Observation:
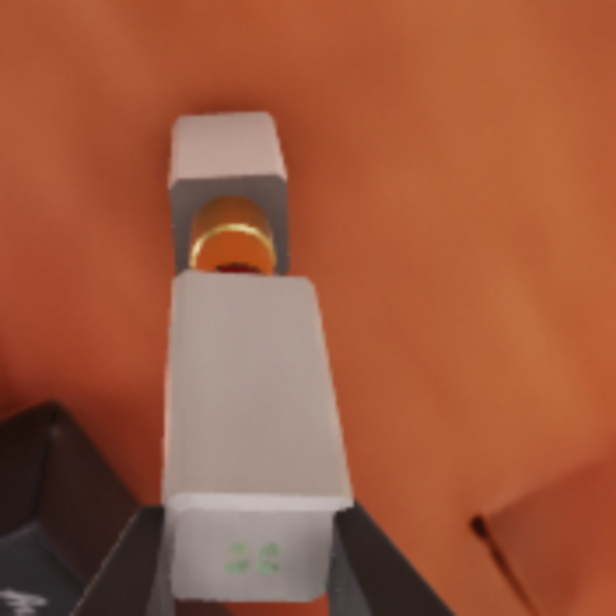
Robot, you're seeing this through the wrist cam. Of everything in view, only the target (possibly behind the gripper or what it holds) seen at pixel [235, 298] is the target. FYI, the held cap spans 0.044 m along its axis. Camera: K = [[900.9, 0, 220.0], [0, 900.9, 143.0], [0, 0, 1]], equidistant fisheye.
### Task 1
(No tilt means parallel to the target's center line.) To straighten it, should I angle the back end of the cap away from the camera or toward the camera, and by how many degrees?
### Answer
Toward the camera, 6.2 degrees
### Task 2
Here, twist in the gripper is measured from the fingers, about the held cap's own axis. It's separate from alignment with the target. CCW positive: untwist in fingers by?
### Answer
+7.7°
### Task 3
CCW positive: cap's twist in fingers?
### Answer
-7.7°
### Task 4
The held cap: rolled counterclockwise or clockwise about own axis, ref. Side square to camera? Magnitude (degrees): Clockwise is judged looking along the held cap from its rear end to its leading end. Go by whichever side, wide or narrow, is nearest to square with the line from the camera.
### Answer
8.9° clockwise
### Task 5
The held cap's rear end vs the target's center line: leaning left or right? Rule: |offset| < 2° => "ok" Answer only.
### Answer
ok
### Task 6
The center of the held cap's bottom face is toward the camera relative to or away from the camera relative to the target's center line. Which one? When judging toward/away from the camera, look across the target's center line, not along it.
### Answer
Away
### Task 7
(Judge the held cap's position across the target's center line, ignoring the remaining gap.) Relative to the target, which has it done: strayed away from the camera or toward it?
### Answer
away
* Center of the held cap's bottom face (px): [238, 329]
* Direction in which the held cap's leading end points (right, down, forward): [-0.02, -0.47, 0.88]
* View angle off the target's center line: 31.5°
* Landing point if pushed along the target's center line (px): [237, 310]
